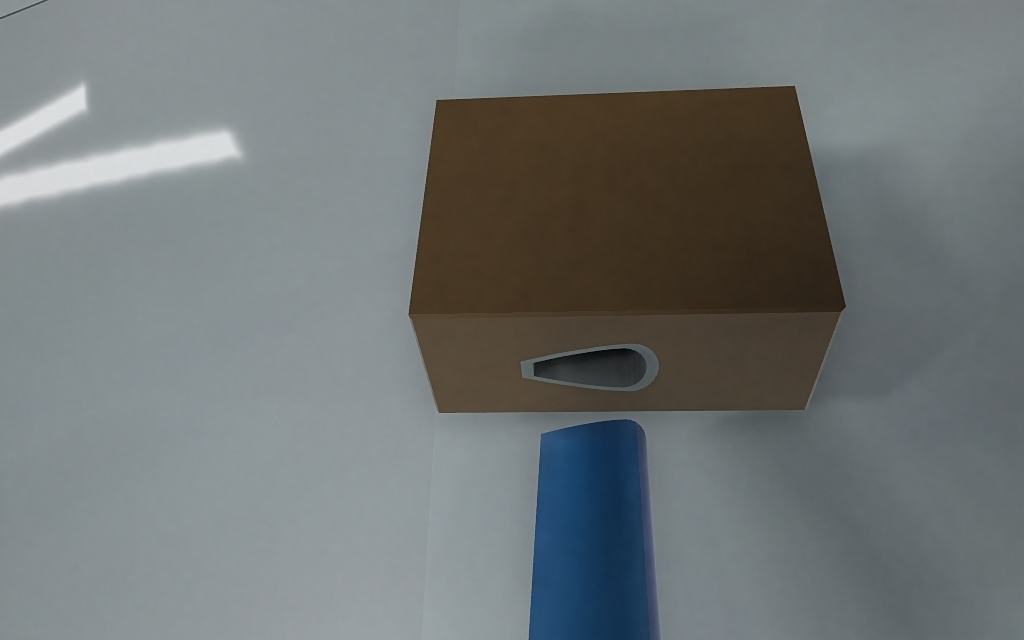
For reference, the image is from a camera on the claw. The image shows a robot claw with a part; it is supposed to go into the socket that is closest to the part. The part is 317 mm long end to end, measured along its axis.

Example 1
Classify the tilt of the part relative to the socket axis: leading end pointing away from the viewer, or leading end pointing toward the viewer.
Away

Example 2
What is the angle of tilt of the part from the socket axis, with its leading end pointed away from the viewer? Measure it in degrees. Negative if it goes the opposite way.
+17

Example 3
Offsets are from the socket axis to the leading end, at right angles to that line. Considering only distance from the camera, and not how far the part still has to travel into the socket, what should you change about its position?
Move it farther from the camera

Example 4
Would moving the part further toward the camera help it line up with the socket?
No

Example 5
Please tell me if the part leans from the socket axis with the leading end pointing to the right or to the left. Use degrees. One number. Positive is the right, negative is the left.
+1
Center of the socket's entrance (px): (589,368)
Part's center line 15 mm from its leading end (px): (594,537)
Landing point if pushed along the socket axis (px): (592,362)
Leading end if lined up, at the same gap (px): (591,447)
